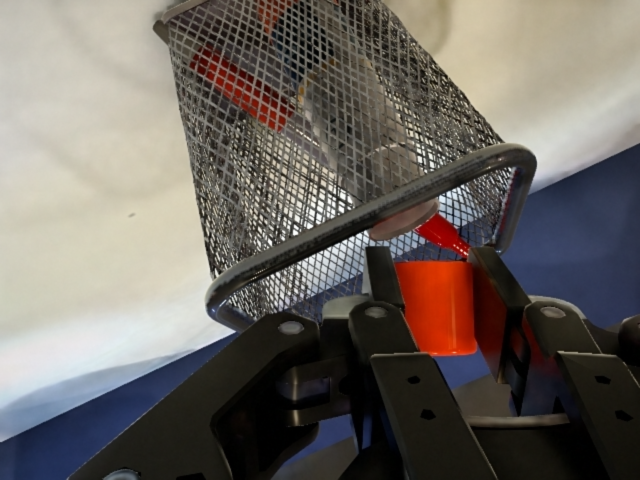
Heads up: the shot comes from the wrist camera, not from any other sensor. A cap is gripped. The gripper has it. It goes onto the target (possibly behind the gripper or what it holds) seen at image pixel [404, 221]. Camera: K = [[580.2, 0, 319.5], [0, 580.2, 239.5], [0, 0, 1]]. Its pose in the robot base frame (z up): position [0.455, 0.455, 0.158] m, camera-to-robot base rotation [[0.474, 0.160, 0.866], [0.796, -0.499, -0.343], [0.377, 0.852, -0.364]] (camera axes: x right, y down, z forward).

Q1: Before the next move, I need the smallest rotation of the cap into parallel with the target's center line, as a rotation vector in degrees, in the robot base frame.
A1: [-27, -3, 0]
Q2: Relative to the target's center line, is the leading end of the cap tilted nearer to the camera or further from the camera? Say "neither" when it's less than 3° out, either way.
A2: Nearer
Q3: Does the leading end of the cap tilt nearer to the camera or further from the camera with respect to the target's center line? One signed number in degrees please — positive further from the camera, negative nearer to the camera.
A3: -9.5
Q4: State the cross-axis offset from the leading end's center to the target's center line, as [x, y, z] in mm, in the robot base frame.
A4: [0.4, 0.1, 0.0]
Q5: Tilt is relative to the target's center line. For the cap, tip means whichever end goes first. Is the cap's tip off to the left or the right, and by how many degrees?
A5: The right, 25.2°
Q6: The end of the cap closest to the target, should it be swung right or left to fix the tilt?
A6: It should be swung left.
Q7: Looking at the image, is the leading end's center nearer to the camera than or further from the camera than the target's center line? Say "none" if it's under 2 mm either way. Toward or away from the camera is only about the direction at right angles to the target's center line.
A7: none
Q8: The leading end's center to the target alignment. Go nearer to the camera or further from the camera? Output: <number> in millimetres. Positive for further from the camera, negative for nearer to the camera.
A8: 0.3
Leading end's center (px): (426, 264)
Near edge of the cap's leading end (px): (420, 260)
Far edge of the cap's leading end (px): (431, 268)
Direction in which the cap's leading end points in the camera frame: [0.00, -0.99, 0.13]
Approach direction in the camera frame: [-0.38, -0.85, 0.36]
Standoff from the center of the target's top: 15.2 mm
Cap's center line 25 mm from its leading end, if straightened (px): (466, 343)
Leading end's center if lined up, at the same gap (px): (427, 264)
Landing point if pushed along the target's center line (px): (404, 221)
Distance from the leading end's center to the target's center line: 0.4 mm
